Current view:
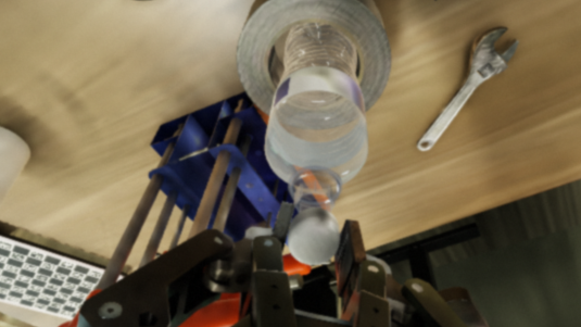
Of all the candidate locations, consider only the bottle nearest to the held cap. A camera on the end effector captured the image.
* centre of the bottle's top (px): [314, 205]
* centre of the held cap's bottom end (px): [314, 231]
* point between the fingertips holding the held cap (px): [314, 226]
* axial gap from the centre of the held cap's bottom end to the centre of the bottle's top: 10.4 mm
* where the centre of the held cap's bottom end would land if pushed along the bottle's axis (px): [314, 215]
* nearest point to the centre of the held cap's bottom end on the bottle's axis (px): [314, 220]
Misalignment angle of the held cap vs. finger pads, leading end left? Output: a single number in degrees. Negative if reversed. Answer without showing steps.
-1
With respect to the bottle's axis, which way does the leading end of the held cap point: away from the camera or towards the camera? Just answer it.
away
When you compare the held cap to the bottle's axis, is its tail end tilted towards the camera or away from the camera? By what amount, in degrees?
26° towards
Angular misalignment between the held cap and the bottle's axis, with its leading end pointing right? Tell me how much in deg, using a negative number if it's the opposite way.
0
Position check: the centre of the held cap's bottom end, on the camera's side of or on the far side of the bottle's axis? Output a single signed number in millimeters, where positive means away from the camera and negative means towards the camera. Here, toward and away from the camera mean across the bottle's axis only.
+8.5
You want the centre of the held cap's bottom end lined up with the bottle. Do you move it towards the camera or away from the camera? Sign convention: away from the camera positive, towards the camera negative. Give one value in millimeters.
-8.5
